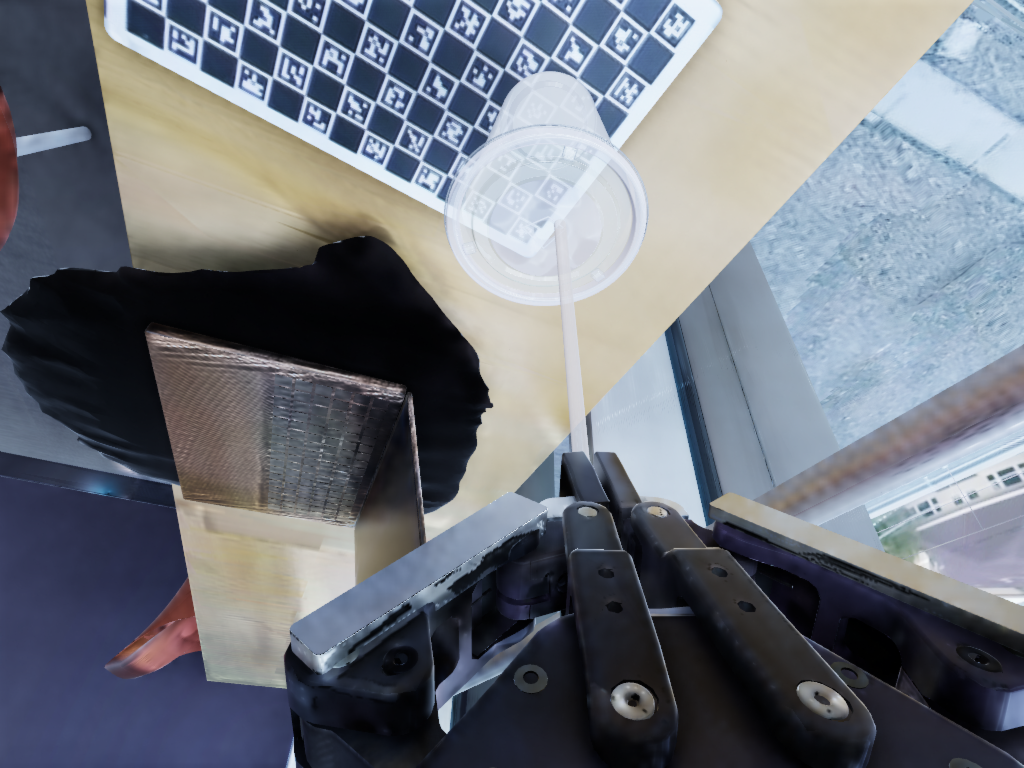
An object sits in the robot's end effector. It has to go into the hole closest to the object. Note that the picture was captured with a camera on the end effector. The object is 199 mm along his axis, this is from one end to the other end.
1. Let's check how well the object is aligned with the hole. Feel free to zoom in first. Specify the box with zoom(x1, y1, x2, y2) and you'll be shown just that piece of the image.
zoom(500, 170, 620, 290)
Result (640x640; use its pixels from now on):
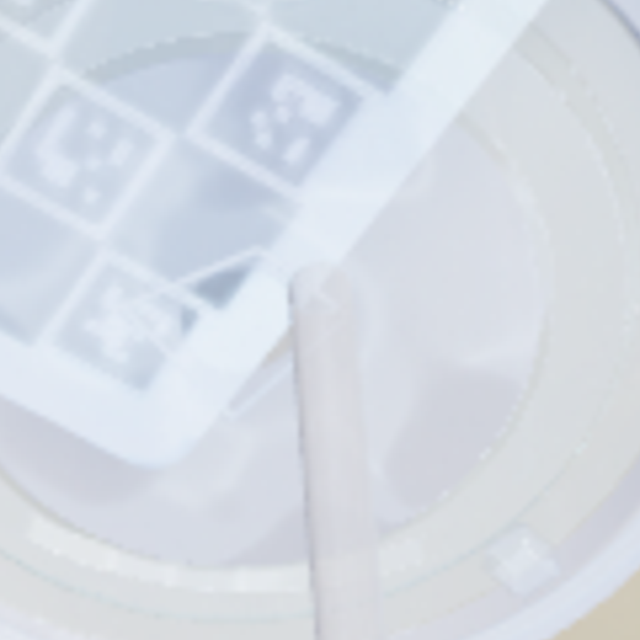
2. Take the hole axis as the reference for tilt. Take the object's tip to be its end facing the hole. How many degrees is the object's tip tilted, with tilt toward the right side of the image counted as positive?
-1.6°
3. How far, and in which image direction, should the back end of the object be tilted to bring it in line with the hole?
1.6° to the left
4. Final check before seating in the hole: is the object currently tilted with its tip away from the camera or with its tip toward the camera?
It is tilted with its tip 5.5° toward the camera.
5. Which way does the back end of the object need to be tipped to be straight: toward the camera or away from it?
The back end needs to be tipped toward the camera.
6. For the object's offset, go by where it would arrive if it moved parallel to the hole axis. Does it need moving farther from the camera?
Yes.
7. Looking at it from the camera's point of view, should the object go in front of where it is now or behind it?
behind
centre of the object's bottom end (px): (319, 288)
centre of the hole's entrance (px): (228, 334)
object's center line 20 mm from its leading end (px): (333, 437)
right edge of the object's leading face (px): (353, 285)
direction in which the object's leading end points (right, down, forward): [-0.01, -0.83, 0.56]
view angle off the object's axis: 38.8°
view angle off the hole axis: 34.0°
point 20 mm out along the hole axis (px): (230, 465)
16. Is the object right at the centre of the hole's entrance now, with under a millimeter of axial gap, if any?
no
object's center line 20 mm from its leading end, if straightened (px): (326, 420)
